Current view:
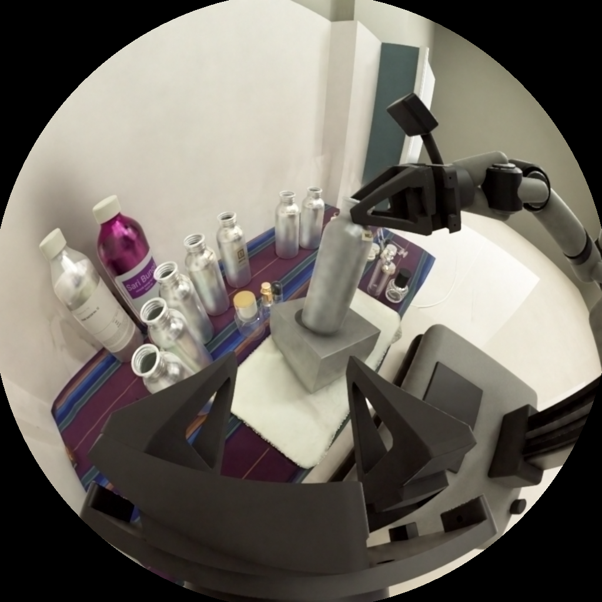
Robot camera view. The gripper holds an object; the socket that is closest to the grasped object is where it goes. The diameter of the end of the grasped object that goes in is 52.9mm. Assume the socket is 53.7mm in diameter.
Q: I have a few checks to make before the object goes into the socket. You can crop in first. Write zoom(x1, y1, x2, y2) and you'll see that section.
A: zoom(220, 180, 430, 390)
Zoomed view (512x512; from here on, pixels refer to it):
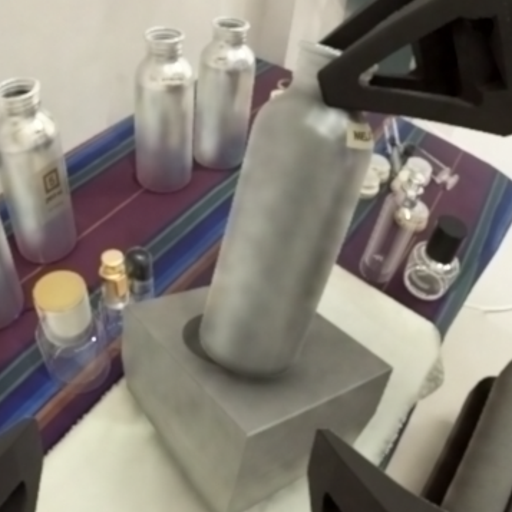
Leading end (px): (248, 345)
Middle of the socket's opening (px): (231, 337)
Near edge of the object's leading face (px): (242, 376)
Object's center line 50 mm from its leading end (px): (275, 262)
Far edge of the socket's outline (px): (236, 312)
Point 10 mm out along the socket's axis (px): (234, 322)
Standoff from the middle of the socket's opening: 4 mm
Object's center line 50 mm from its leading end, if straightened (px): (265, 259)
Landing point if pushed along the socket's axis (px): (246, 351)
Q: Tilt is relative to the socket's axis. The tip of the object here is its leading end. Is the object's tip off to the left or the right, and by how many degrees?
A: The left, 6°
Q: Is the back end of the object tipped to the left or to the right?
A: right
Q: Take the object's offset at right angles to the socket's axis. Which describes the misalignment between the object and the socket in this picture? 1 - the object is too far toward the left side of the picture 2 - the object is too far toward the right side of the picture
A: 2
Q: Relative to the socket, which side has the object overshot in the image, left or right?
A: Right
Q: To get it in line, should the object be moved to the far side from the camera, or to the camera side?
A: To the far side from the camera, 10 mm.
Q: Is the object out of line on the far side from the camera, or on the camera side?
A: On the camera side, 10 mm.
